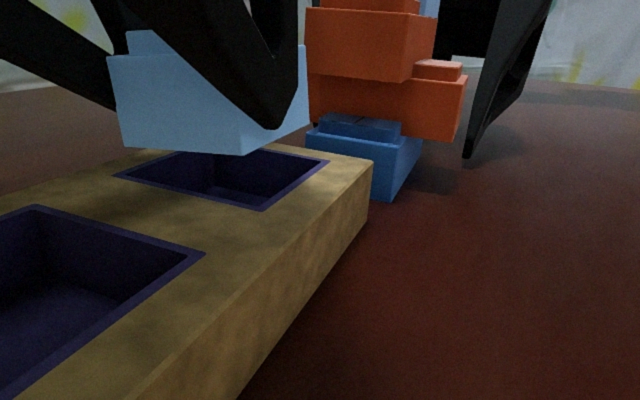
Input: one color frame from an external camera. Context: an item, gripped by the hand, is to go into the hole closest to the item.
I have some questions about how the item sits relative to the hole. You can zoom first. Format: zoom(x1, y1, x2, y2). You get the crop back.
zoom(0, 0, 360, 360)
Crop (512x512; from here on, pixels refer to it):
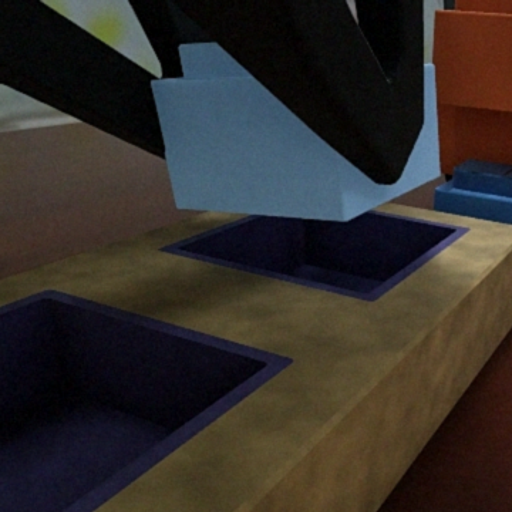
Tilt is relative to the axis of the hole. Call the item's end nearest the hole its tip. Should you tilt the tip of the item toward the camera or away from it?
away
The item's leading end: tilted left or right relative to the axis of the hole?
right
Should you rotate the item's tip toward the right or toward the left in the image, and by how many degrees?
Toward the left, 6°
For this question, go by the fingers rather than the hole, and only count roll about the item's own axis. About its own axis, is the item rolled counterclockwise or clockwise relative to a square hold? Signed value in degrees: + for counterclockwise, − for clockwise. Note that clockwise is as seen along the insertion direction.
-2
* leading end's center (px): x=317, y=191
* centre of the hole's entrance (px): x=329, y=238
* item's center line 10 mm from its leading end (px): x=309, y=130
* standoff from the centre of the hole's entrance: 9 mm
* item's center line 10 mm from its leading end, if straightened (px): x=316, y=131
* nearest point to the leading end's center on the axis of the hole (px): x=328, y=190
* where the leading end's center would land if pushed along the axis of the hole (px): x=318, y=239
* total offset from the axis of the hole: 2 mm
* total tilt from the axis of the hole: 7°
